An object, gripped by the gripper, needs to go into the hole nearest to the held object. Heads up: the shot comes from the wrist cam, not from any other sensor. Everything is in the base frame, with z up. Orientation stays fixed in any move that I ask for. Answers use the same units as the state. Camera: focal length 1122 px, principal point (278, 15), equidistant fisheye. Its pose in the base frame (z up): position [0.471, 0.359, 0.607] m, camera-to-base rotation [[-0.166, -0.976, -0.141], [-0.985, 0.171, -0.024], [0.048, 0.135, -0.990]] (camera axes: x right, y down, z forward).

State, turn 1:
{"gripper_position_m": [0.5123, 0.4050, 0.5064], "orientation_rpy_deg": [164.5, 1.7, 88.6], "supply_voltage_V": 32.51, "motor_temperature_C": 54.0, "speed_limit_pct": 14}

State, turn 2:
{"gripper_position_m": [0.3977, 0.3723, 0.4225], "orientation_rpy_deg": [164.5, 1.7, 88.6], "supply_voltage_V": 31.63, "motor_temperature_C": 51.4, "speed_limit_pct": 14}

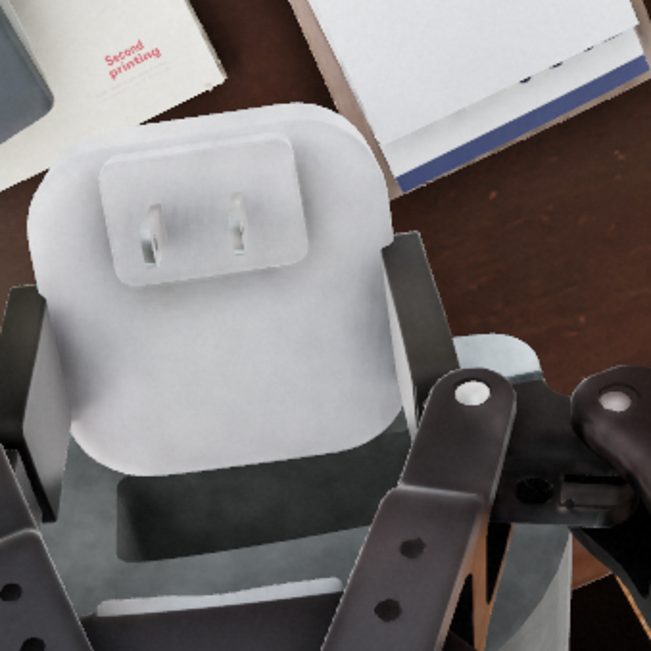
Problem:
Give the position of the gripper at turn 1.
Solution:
[0.5123, 0.4050, 0.5064]

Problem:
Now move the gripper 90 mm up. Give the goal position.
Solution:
[0.3977, 0.3723, 0.5125]

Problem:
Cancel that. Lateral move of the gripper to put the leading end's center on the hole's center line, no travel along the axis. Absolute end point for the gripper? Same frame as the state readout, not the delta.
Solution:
[0.3971, 0.3683, 0.4252]
